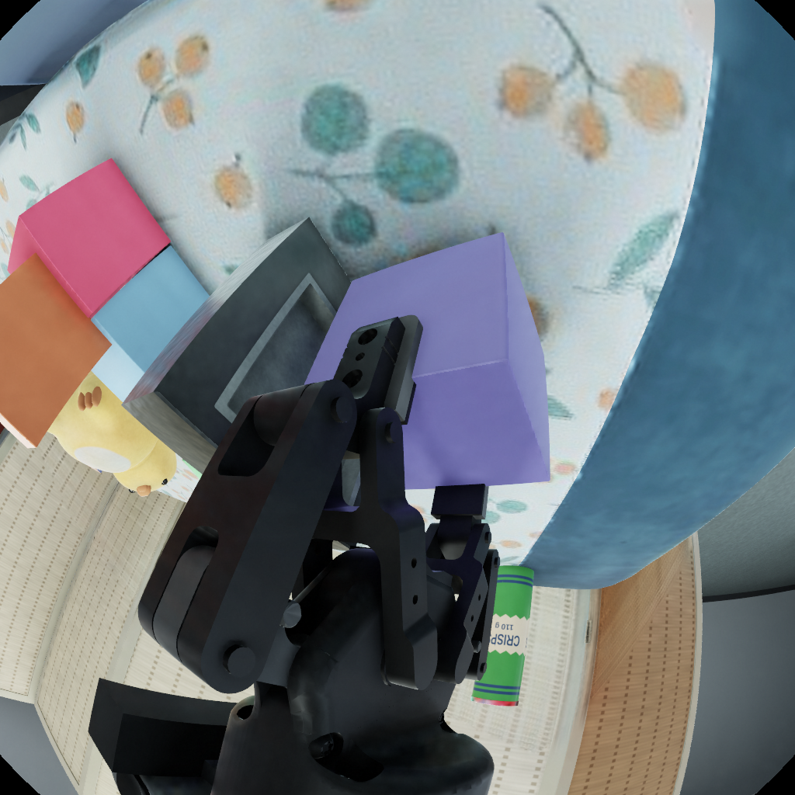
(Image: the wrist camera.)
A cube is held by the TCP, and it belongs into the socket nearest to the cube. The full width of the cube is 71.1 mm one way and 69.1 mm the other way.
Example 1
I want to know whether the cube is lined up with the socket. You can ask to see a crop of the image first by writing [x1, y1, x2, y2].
[140, 270, 580, 710]
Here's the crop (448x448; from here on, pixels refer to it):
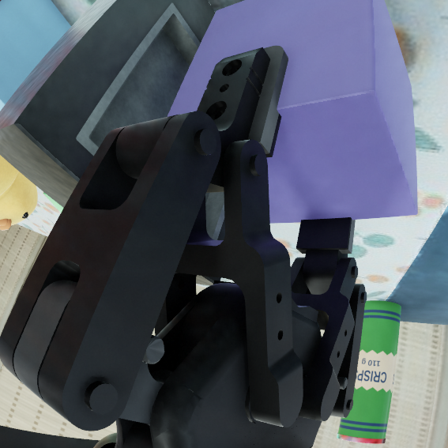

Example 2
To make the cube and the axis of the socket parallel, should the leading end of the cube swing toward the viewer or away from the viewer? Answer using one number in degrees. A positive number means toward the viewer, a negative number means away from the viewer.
0

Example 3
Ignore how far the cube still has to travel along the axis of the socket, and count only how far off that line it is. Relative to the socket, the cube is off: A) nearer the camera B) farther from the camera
B

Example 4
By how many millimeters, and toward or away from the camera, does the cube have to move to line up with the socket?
20.4 mm toward the camera.

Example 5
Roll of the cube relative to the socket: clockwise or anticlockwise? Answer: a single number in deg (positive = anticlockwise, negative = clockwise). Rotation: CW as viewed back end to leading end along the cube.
4

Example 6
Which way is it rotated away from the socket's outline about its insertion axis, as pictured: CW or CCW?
CCW

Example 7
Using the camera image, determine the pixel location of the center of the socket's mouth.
x=189, y=128

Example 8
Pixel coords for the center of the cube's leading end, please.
x=237, y=117

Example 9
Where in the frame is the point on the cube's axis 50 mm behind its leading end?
x=346, y=97

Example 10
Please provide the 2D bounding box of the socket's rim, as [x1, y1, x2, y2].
[88, 12, 251, 245]

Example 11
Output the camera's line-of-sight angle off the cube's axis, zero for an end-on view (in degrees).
58 degrees

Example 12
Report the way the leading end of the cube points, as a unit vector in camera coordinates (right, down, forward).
[-0.86, 0.14, 0.48]

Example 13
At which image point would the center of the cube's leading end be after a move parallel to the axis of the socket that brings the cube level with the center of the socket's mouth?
x=217, y=121

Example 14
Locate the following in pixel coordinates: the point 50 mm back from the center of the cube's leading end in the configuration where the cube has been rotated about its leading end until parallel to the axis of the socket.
x=346, y=98
